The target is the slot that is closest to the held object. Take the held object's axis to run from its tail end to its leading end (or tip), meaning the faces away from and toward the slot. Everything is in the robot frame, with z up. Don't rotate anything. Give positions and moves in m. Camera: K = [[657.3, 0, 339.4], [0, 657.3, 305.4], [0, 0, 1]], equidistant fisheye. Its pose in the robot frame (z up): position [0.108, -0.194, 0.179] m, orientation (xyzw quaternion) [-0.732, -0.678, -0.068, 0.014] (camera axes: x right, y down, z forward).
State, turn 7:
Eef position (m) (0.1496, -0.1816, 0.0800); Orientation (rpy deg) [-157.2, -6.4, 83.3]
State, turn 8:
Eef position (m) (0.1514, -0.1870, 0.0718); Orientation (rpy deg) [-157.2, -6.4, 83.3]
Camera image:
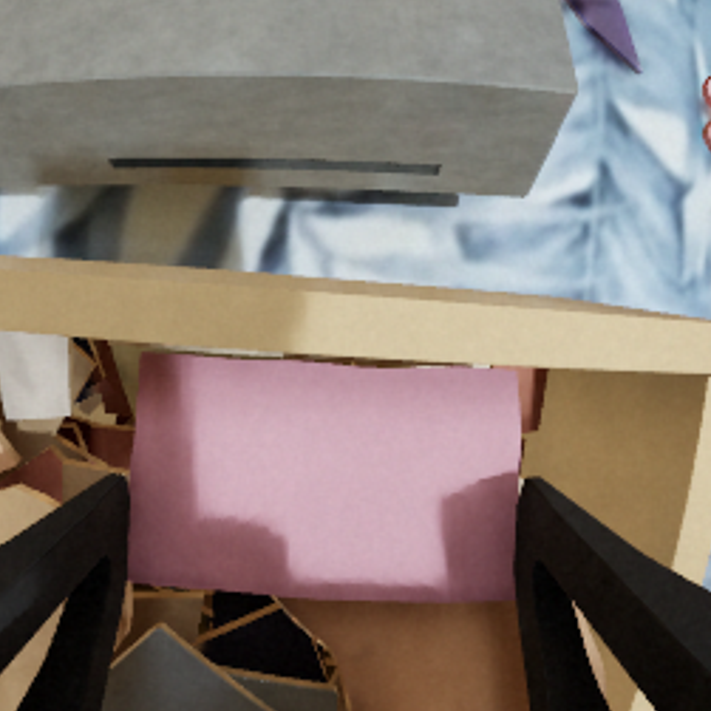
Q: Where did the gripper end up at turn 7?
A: (0.1496, -0.1816, 0.0800)

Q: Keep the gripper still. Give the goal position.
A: (0.1514, -0.1870, 0.0718)

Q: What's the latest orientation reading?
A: [-157.2, -6.4, 83.3]

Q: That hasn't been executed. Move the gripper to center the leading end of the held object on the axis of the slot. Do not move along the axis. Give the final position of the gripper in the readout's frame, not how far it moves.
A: (0.1504, -0.2009, 0.0687)
